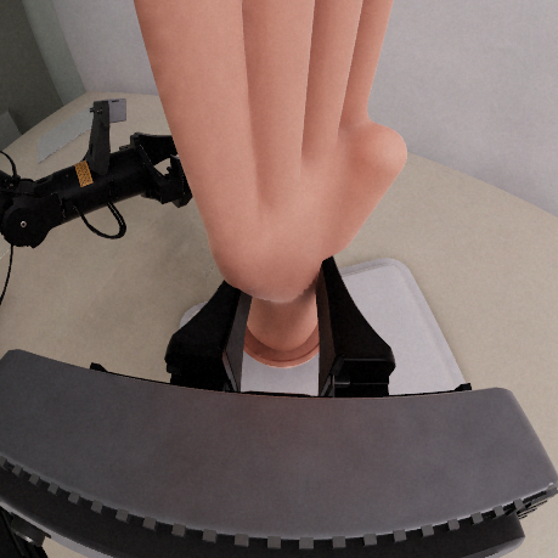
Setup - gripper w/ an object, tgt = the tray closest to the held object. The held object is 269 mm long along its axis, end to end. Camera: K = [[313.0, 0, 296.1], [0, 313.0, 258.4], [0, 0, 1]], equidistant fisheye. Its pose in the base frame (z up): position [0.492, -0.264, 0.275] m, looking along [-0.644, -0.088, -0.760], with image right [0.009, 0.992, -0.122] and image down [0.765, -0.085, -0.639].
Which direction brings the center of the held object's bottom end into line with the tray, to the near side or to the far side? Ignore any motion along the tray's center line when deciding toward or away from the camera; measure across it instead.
near side
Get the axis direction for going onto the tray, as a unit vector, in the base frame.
[0.00, 0.00, -1.00]
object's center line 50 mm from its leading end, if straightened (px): (270, 286)
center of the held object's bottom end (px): (282, 321)
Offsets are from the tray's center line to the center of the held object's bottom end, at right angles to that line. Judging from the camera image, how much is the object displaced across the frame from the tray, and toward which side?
14 mm toward the left
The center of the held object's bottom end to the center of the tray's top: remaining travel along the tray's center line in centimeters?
Hard to tell at this size: roughly 2.2 to 5 cm. A closer look would settle it.
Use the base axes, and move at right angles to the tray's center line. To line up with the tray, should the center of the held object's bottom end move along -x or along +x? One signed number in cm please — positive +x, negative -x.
+1.7
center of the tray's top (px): (310, 357)
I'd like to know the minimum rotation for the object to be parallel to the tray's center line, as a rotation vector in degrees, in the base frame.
[8, -16, 0]
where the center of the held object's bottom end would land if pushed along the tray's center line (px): (289, 341)
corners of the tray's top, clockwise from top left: (189, 312), (392, 261), (457, 398), (201, 465)
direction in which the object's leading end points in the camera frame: [-0.03, 0.41, 0.91]
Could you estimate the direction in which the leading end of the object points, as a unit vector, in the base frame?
[-0.27, -0.14, -0.95]
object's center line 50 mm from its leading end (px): (281, 304)
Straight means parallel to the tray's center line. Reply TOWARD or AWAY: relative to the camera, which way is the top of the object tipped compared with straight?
TOWARD
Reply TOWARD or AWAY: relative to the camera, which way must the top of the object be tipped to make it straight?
AWAY
